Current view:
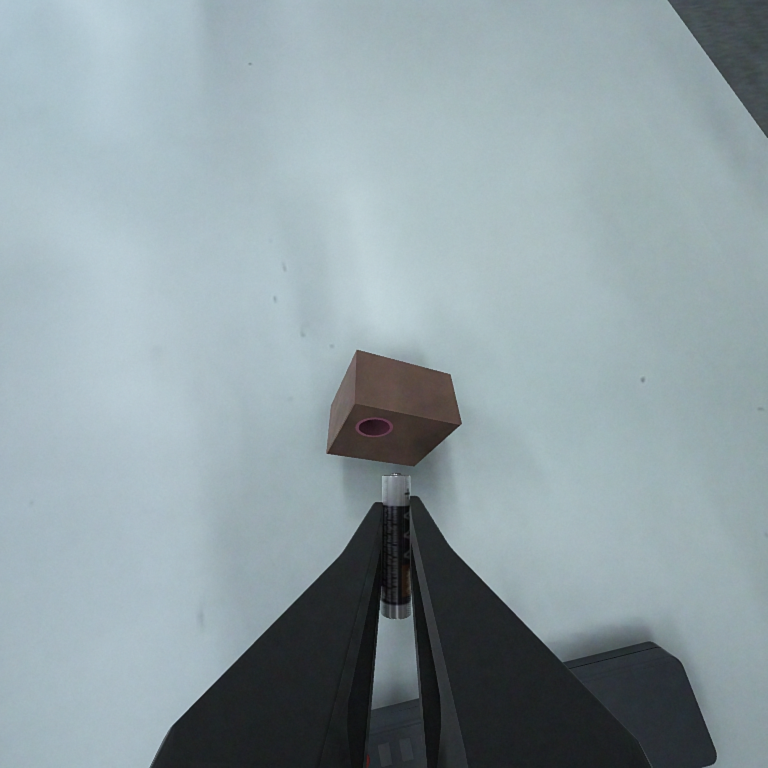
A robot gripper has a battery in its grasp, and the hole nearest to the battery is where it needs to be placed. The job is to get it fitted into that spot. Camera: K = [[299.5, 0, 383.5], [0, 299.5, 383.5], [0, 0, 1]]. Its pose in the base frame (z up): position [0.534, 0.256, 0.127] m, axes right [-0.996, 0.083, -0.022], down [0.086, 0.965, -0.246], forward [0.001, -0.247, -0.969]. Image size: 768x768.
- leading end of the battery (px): [396, 473]
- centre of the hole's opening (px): [374, 427]
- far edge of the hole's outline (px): [374, 435]
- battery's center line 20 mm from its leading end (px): [396, 533]
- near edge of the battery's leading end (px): [396, 473]
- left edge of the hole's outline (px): [358, 428]
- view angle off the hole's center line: 59.0 degrees
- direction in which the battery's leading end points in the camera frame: [0.01, -0.96, 0.27]
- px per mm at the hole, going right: 2.5
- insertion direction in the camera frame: [-0.03, -0.77, 0.63]
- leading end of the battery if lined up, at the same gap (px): [374, 471]
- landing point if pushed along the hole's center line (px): [393, 430]
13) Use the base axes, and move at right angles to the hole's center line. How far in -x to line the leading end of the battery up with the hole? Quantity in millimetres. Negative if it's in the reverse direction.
-7.7
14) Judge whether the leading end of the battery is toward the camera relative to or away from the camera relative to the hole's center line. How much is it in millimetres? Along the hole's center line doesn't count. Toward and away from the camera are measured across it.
2.5 mm away
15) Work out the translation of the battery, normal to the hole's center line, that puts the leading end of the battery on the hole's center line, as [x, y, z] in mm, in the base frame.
[7.7, -1.4, 2.4]
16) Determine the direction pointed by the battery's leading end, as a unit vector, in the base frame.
[-0.10, -0.99, -0.03]
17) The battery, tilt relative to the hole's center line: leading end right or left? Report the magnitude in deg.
2.9 degrees right
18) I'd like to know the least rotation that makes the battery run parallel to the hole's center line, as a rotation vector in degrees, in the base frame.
[23, -2, 3]
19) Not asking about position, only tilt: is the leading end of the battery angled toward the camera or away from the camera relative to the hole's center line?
toward
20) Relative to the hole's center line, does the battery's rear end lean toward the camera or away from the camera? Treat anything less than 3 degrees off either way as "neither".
away
